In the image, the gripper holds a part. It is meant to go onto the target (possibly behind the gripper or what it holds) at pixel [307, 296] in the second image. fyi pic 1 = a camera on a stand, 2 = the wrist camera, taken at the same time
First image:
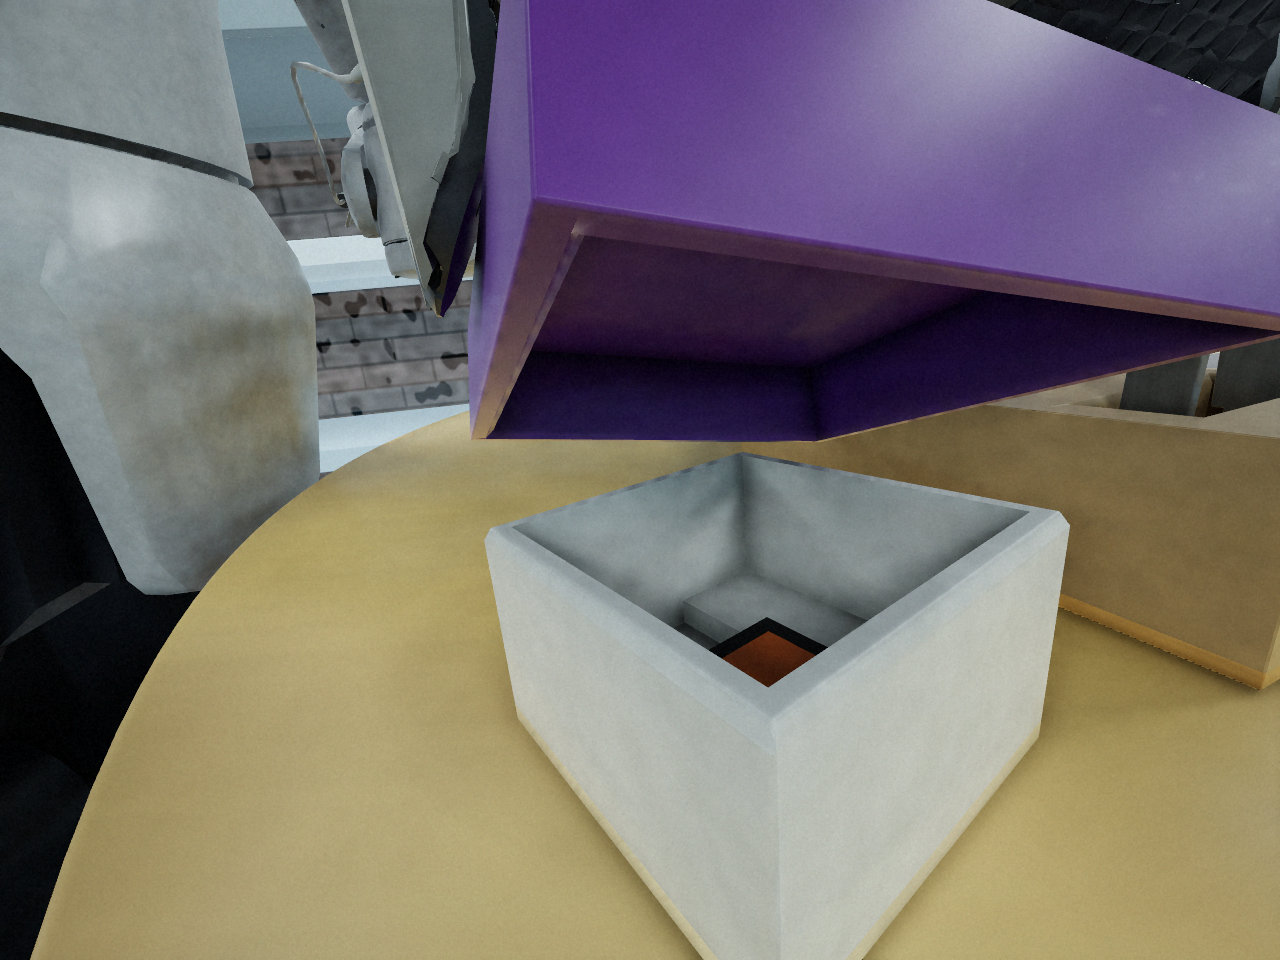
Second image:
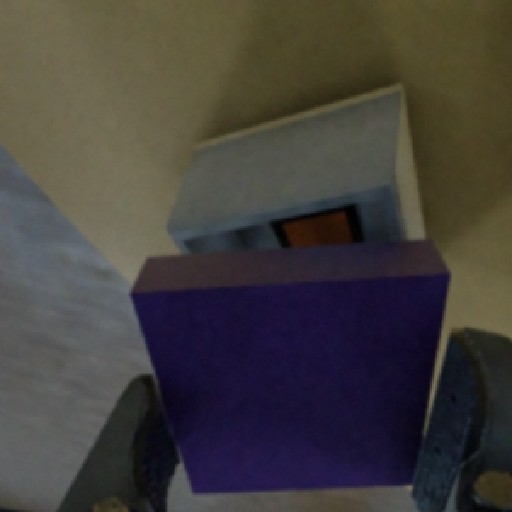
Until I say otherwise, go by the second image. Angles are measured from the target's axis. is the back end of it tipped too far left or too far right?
right
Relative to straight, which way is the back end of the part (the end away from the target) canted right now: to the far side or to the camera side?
Camera side
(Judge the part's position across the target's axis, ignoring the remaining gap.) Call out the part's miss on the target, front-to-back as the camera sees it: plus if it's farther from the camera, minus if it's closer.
+7.6 mm
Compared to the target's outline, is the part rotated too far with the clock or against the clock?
with
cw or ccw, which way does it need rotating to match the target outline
ccw
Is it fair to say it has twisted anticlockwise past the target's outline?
No
